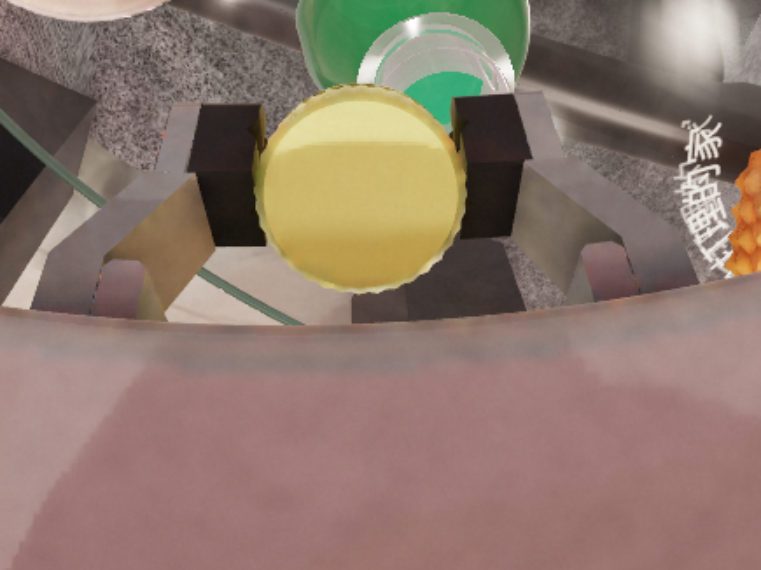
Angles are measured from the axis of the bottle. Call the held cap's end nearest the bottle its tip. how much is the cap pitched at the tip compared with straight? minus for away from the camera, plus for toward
-20°
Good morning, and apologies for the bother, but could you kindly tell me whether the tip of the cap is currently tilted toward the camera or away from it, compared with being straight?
Away
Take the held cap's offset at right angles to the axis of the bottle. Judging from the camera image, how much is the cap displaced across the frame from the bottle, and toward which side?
16 mm toward the left
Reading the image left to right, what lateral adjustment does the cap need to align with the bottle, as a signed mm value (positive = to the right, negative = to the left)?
+16 mm
